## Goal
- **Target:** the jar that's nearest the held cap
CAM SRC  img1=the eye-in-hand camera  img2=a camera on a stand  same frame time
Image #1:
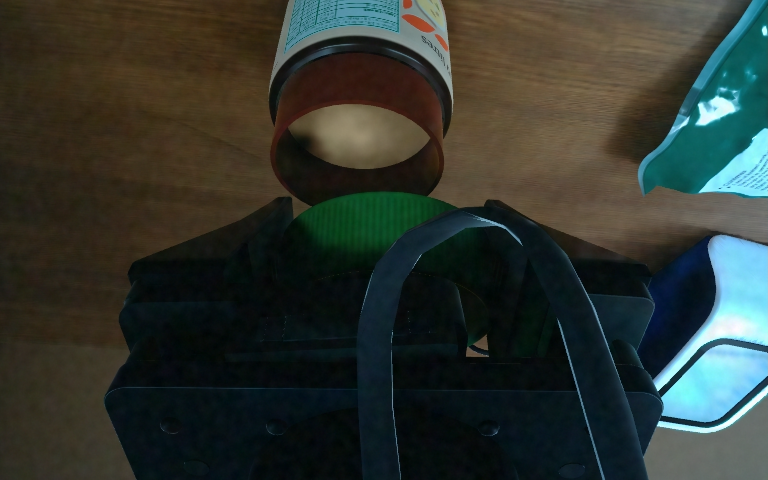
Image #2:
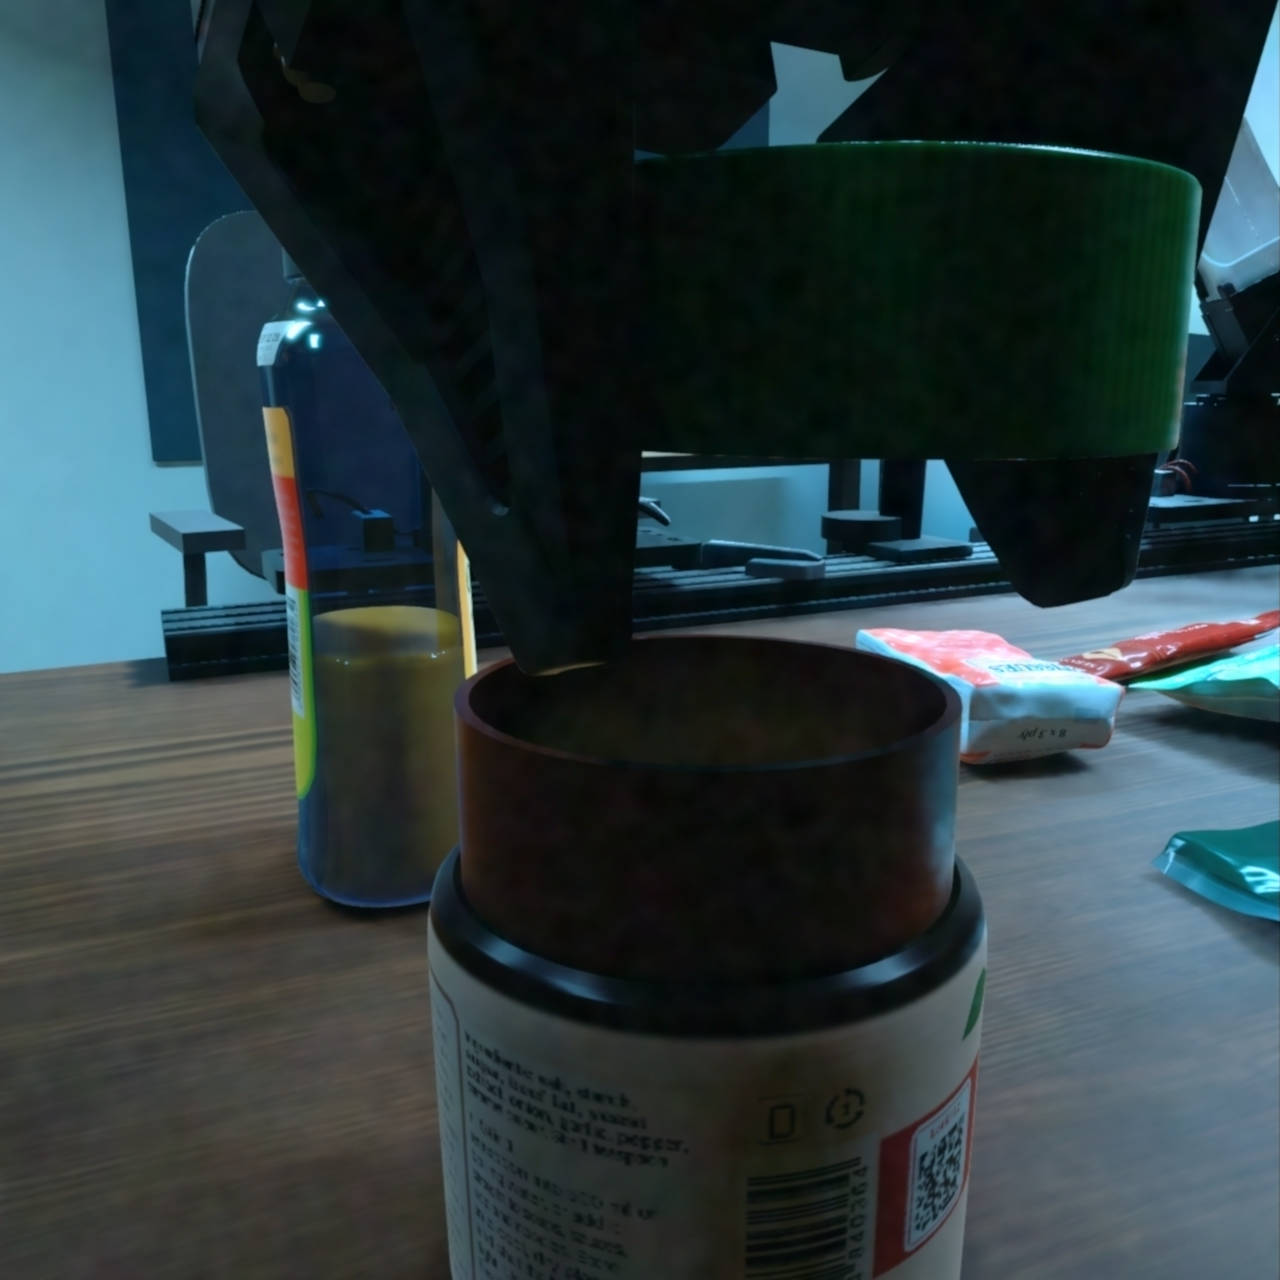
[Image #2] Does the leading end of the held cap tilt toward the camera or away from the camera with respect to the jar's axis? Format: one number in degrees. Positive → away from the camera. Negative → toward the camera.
0
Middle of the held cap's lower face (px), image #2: (836, 437)
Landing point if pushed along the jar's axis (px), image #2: (828, 695)
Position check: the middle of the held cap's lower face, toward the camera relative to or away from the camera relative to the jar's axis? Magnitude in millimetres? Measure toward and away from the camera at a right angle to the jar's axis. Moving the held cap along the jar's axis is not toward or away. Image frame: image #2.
Toward, 2 mm
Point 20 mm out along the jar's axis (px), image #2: (704, 519)
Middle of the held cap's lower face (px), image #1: (385, 255)
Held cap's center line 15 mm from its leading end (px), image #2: (843, 295)
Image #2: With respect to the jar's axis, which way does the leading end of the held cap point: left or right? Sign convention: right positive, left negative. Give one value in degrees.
-1
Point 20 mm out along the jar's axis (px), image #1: (354, 212)
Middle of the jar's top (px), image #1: (357, 165)
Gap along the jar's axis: 29 mm
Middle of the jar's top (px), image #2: (704, 687)
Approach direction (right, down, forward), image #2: [0.01, 0.97, 0.22]
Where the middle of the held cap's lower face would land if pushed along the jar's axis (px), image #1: (387, 185)
